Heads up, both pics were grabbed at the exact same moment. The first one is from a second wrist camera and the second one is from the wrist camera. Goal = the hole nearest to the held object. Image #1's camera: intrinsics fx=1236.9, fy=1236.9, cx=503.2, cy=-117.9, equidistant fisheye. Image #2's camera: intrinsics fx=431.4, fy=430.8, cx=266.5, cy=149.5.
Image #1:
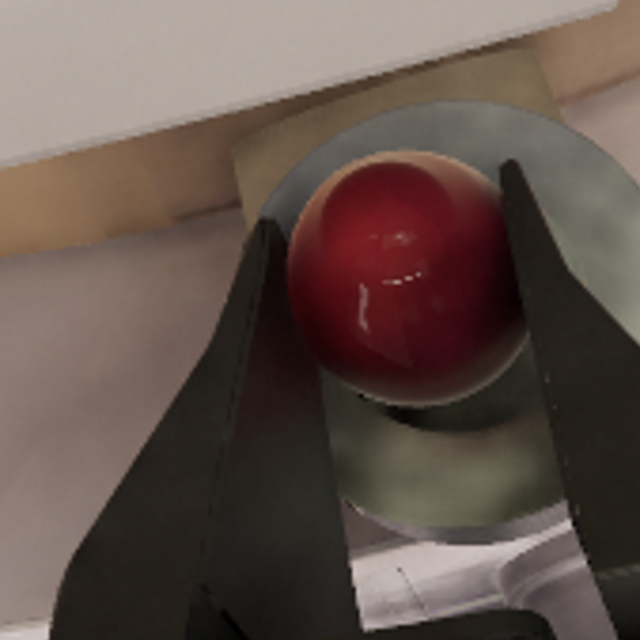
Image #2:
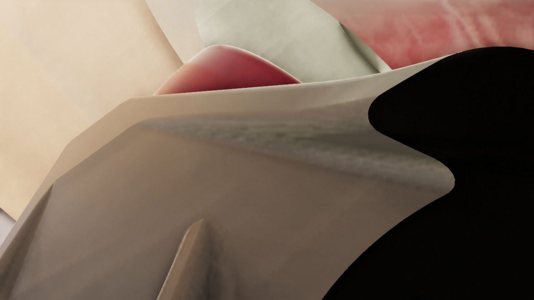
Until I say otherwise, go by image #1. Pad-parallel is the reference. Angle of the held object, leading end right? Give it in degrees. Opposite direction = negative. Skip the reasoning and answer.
-7
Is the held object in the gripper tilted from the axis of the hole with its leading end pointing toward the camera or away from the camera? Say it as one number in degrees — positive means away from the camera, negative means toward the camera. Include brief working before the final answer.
Leading end at [419, 291]
30 mm back along its center line: [394, 238]
If it were straight, that would be at [400, 236]
The difference has a component of 0.9 px toward the camera
At about 6.54 px/mm, that's 0.9 / 6.54 = 0.1 mm
Its back end leans asin(0.1 / 30) = 0° that way
Answer: 0
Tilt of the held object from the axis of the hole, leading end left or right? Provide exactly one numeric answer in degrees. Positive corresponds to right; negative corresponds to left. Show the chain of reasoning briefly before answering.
Leading end at [419, 291]
30 mm back along its center line: [394, 238]
If it were straight, that would be at [400, 236]
The difference has a component of 6.3 px left
At about 6.95 px/mm, that's 6.3 / 6.95 = 0.9 mm
Its back end leans asin(0.9 / 30) = 2° that way, so its leading end points right
Answer: 2
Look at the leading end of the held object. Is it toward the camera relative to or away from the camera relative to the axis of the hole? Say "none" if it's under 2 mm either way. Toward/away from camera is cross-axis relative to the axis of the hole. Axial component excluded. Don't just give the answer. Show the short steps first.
Image #1: leading end at [419, 291], hole at [453, 303]
Image #2: leading end at [307, 150], hole at [311, 123]
Let g be the gap along the axis, d the offset away from image #1's camera, and s the offset to the right in image #1
s ≈ -4.8 mm
In image #1 it looks 3.3 mm out along the axis: 0.26 g + 0.96 d + 0.04 s = 3.3
In image #2 it looks 3.2 mm out along the axis: 0.94 g + 0.3 d - 0.18 s = 3.2
Solving: g = 1.4 mm, d = 3.2 mm
Answer: away
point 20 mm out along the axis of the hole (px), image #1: [444, 269]
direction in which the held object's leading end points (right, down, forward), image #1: [0.06, 0.55, 0.83]
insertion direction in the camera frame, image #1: [0.03, 0.56, 0.83]
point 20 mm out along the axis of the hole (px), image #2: [200, 233]
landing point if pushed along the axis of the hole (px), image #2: [314, 143]
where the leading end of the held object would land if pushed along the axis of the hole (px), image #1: [420, 293]
